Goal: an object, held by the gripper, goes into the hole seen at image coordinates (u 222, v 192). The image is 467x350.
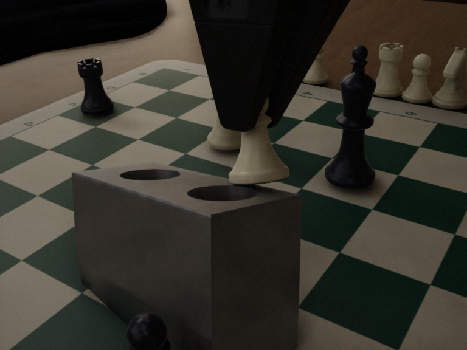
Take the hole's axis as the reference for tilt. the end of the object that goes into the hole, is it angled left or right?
right

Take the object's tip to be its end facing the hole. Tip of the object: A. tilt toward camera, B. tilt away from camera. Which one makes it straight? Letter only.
B

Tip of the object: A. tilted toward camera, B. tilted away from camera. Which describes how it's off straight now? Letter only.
A

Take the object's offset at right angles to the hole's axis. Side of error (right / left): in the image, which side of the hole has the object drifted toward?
Right

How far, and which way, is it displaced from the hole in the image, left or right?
12 mm right

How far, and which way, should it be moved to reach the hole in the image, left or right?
12 mm left

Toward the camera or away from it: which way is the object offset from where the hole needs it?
Away

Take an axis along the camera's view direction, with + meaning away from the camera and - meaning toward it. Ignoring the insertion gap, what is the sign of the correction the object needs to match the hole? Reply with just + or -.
-

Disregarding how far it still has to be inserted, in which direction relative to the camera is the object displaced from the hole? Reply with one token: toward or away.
away
